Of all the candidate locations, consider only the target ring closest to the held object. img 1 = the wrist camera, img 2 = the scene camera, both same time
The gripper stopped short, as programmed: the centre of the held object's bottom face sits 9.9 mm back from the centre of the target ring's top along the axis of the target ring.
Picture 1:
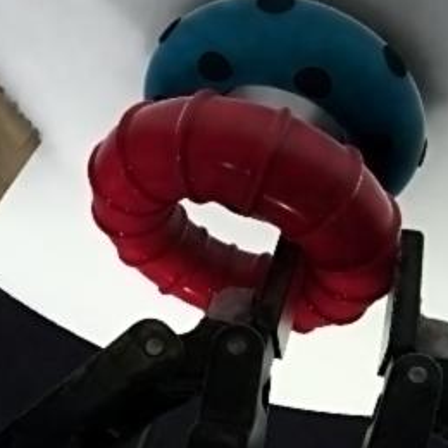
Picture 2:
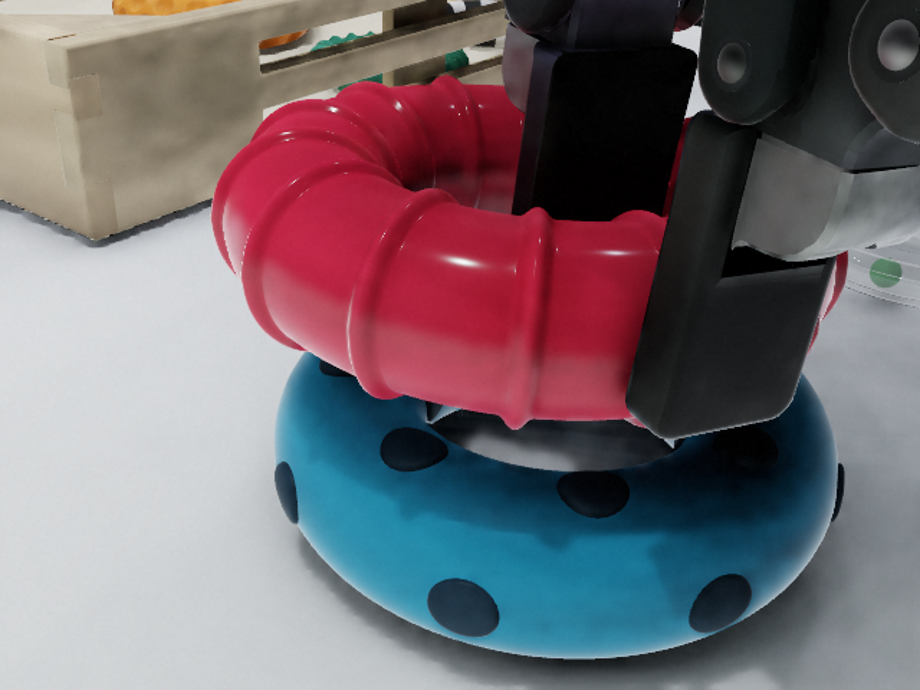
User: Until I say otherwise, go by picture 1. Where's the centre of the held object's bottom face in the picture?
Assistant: (252, 196)

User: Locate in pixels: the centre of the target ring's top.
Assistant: (266, 159)

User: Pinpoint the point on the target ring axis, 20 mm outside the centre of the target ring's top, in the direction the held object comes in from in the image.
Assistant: (248, 210)

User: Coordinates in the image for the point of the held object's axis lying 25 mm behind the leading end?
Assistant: (226, 261)

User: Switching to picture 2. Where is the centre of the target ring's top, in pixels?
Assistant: (558, 356)

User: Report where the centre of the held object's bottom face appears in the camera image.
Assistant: (517, 306)

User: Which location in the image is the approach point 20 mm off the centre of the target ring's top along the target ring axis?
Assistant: (567, 248)

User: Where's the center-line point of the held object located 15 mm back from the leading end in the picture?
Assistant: (527, 220)

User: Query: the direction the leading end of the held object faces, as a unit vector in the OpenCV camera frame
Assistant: [-0.09, 0.88, 0.46]

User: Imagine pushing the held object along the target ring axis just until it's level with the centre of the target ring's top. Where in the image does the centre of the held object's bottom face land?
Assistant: (513, 358)

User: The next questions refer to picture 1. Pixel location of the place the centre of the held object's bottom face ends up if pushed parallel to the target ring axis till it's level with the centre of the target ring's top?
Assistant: (260, 173)

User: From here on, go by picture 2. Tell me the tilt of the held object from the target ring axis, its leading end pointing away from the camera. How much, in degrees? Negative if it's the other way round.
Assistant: -2

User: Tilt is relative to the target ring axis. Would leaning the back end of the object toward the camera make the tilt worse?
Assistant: No

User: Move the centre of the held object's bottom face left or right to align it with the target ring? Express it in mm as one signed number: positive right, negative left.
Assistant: 7.5

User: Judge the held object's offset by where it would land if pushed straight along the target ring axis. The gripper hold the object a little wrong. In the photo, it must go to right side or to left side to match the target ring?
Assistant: Right side

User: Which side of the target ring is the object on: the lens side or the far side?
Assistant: the lens side

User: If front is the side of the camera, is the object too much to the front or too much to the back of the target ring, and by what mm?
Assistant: Too much to the front, 1.9 mm.

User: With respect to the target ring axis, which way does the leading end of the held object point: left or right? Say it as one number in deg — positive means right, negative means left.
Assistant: -3
